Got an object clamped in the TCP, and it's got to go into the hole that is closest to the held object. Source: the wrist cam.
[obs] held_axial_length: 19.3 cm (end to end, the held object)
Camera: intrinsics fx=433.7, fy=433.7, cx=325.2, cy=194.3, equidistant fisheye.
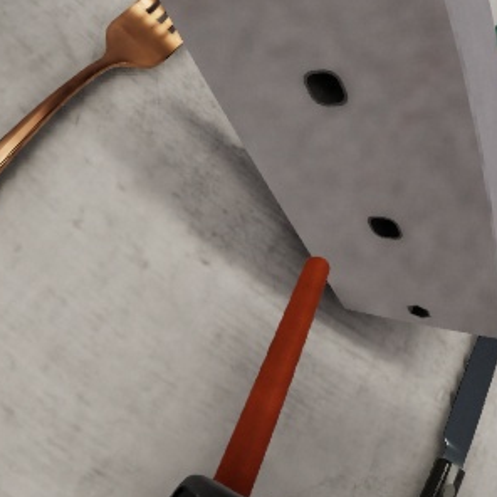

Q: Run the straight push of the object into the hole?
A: No. Tilt the object's rear end 7° to the left and 3° away from the viewer, pivoting on its leading end. Move the object 1.0 cm to the right and 0.9 cm away from the viewer. Then push it straight in.
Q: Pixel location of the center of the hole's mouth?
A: (384,228)
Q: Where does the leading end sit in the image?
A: (319,261)
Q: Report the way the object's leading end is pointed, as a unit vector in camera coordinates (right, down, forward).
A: [0.30, -0.73, 0.62]
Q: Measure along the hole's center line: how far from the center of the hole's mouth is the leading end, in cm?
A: 2.1 cm
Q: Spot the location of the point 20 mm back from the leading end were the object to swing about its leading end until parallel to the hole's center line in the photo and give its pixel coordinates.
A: (273,342)
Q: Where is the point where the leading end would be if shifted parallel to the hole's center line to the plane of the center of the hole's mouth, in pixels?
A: (358,191)
